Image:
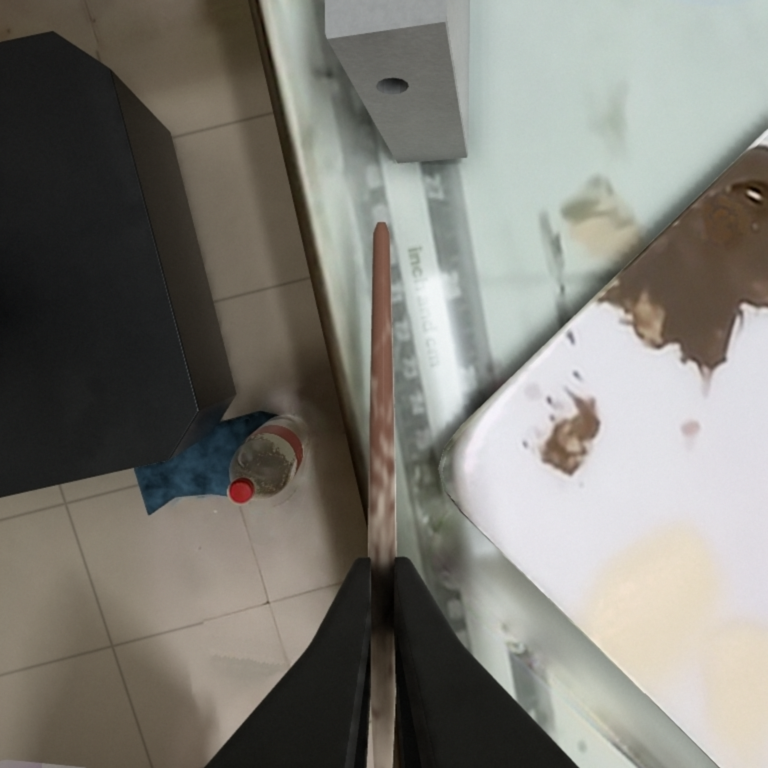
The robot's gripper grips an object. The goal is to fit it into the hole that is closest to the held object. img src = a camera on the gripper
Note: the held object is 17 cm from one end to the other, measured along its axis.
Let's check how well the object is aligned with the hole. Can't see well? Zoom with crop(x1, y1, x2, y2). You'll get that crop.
crop(180, 20, 550, 390)
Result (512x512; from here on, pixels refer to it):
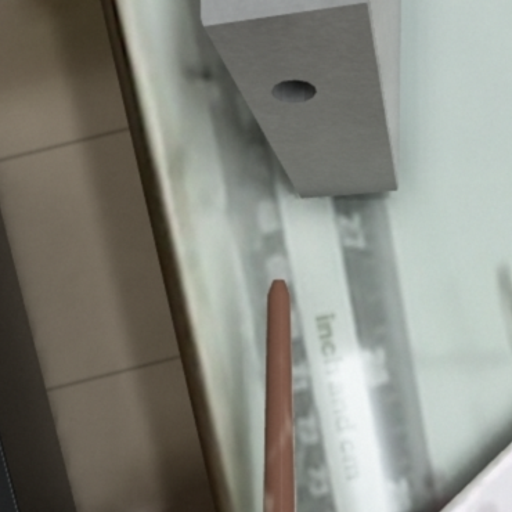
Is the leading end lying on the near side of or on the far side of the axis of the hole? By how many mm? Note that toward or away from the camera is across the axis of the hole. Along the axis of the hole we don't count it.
far side, 2 mm
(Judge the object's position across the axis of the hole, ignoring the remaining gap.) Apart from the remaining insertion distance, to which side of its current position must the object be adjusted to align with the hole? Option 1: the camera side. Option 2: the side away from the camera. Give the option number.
1
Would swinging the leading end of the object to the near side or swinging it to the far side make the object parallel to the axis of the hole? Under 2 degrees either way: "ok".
far side
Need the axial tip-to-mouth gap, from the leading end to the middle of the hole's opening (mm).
23 mm
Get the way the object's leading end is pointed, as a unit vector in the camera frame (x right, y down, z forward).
[0.00, -0.98, -0.18]
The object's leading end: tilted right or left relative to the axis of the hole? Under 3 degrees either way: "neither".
neither
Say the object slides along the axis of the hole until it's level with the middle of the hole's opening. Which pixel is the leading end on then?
(278, 98)
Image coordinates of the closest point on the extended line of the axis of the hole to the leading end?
(294, 277)
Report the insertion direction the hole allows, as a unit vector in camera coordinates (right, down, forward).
[0.00, -1.00, -0.09]
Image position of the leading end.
(278, 280)
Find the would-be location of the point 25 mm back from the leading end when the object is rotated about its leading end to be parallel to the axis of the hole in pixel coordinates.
(279, 464)
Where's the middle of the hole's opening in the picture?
(293, 91)
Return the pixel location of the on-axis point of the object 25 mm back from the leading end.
(279, 463)
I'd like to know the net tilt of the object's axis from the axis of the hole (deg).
5 degrees
